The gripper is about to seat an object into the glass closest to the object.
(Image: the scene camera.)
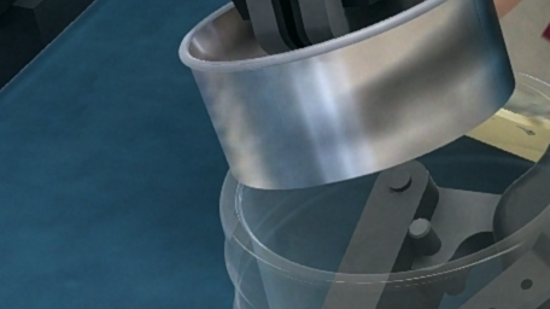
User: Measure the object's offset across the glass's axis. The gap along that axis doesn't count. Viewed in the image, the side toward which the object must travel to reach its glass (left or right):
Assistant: Right
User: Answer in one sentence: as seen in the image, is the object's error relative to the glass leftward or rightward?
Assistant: Its error is leftward.
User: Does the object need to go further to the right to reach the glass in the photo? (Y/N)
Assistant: Y
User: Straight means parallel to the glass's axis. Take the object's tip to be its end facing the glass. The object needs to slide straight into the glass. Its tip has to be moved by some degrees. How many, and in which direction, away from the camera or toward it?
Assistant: 16.3 degrees, away from the camera.
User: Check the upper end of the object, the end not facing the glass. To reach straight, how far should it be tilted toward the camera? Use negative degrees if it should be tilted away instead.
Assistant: 16.3°
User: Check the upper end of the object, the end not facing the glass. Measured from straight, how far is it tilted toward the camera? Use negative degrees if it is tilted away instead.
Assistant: -16.3°
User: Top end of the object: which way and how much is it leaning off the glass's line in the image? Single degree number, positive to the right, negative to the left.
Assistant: -5.7°
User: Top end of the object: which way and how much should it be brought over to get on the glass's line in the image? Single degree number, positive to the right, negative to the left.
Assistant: 5.7°
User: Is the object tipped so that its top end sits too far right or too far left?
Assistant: left
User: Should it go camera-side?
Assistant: Yes.
